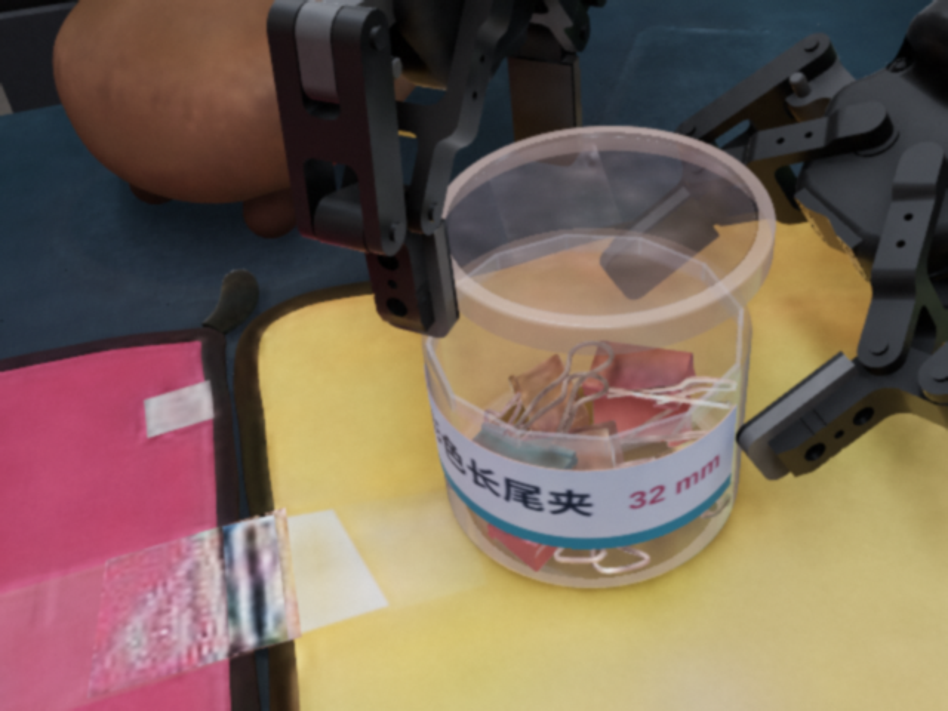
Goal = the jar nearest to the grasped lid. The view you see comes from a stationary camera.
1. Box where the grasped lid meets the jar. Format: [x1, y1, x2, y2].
[360, 0, 900, 540]
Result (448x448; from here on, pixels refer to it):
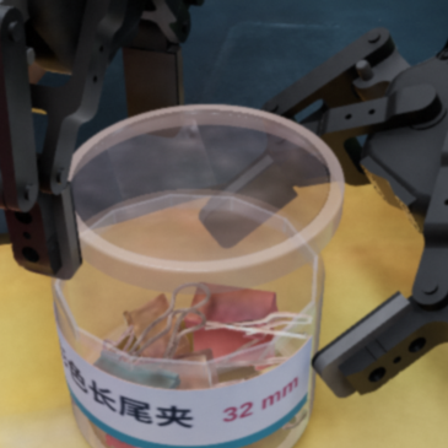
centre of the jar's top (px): (185, 270)
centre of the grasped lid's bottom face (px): (198, 200)
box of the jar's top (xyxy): [57, 194, 318, 364]
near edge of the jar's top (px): (188, 364)
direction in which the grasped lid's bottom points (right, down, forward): [0.09, 0.74, 0.67]
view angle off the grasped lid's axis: 53°
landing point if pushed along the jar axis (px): (199, 228)
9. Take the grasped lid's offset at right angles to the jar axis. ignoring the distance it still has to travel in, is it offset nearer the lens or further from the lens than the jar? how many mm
further from the lens, 23.4 mm
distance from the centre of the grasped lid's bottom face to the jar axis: 24.0 mm
